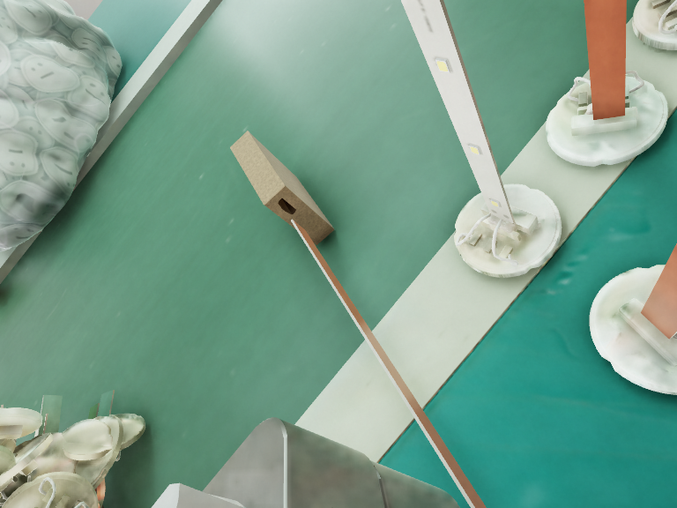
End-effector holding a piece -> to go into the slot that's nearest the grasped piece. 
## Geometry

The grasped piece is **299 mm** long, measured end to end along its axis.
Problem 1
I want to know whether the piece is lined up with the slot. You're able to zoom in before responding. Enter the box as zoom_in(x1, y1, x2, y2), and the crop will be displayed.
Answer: zoom_in(250, 170, 350, 270)
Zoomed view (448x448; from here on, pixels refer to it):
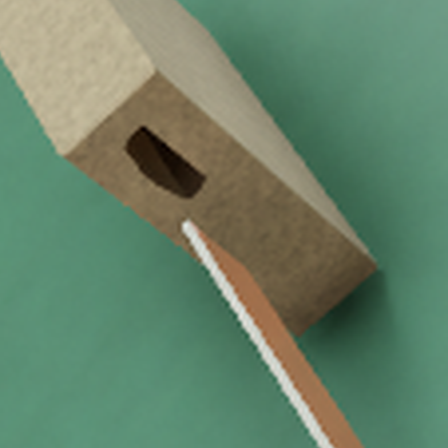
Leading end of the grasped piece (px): (214, 246)
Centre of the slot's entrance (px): (163, 166)
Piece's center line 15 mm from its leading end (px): (268, 337)
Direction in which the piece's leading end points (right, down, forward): [-0.41, -0.62, 0.67]
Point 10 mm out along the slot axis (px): (199, 222)
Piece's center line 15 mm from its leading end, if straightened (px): (276, 342)
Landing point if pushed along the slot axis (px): (150, 148)
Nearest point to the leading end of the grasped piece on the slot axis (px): (226, 264)
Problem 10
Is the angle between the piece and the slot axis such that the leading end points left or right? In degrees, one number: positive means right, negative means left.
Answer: 1
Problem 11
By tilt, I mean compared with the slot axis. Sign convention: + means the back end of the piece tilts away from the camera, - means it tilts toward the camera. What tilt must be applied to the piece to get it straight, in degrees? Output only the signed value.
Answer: +5
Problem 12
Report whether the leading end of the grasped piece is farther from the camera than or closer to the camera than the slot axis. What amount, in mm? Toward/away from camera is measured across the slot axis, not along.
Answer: 3.1 mm closer
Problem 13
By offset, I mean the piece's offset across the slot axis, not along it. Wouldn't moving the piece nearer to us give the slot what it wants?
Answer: No
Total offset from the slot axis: 3.1 mm
